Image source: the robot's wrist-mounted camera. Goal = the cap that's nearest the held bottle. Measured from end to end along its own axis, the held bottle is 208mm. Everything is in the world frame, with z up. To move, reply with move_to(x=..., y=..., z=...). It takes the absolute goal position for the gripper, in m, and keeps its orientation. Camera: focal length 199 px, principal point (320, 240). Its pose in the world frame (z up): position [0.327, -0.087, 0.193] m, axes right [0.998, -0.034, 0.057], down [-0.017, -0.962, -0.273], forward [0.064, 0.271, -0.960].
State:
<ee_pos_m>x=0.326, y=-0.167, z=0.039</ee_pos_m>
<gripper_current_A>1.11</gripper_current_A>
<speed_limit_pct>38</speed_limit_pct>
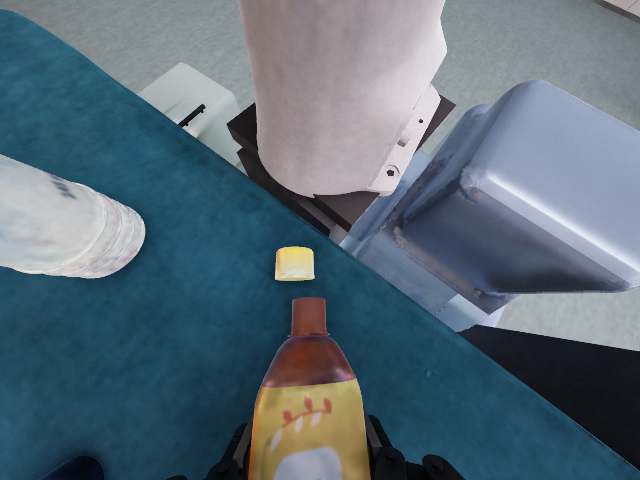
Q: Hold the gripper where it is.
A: move_to(x=0.326, y=-0.167, z=0.039)
